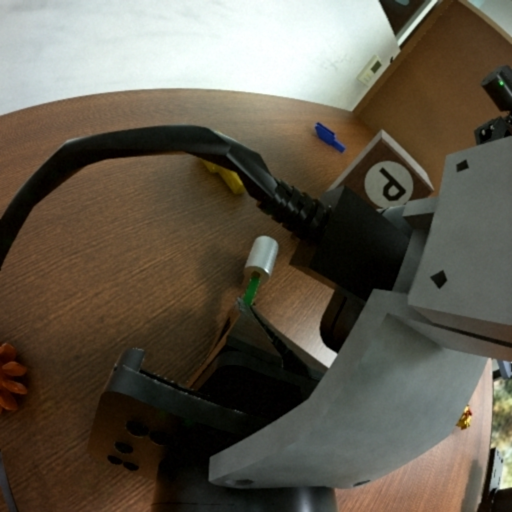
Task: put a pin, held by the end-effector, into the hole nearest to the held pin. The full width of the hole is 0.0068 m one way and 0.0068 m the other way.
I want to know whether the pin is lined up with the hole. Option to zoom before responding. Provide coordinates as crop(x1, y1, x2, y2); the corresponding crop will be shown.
crop(220, 230, 320, 330)
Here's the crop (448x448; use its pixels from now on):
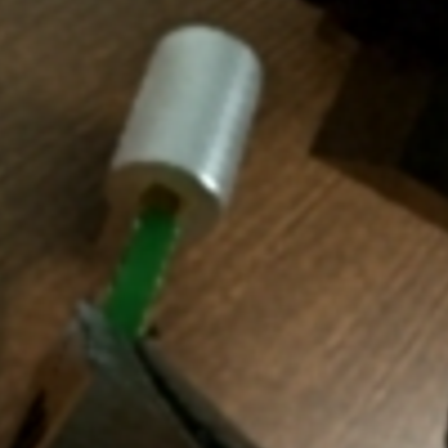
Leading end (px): [160, 216]
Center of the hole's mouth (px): [163, 201]
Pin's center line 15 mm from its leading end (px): [129, 298]
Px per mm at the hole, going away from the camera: 4.2
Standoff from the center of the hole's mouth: 0.2 mm
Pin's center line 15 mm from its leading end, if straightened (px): [133, 295]
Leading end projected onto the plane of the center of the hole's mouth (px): [160, 215]
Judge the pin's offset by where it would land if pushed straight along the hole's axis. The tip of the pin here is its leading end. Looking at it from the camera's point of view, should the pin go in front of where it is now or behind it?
front
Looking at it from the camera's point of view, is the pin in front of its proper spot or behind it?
behind
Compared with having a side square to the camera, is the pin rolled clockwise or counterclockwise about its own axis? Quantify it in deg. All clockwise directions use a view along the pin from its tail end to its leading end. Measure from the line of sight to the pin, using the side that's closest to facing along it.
Unclear from this view: probably between 19.0° clockwise and 23.0° counterclockwise. I'd look again from closer, or from another side.
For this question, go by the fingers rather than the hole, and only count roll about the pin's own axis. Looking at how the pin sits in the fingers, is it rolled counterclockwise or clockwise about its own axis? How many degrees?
Can't tell exactly from this view: somewhere between 1.0° clockwise and 41.0° counterclockwise. A closer look or another angle would help.
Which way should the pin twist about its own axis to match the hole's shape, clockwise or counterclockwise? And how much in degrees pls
Can't tell exactly from this view: somewhere between 22.0° clockwise and 20.0° counterclockwise. I'd look again from closer, or from another side.
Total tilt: 5.3°
